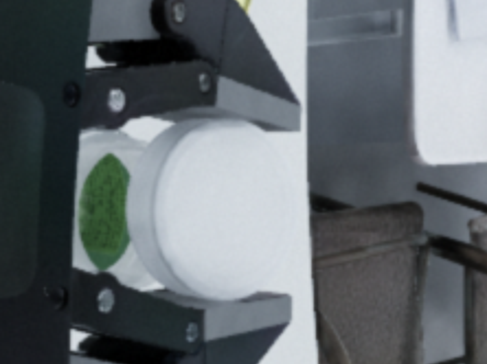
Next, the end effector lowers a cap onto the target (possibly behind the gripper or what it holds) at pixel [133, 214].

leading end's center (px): (202, 207)
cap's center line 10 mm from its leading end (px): (227, 209)
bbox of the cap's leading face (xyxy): [125, 118, 270, 296]
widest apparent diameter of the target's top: 153 px
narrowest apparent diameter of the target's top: 117 px
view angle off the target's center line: 36°
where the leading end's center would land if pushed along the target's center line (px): (155, 204)

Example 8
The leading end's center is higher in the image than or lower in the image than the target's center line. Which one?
higher

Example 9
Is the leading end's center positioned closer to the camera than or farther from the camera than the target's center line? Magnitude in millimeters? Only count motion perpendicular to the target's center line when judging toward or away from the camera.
farther, 7 mm

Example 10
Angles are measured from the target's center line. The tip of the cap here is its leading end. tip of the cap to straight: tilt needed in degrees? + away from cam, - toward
-8°

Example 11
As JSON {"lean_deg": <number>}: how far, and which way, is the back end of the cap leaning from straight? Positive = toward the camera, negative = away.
{"lean_deg": 8}
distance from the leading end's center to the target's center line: 7 mm
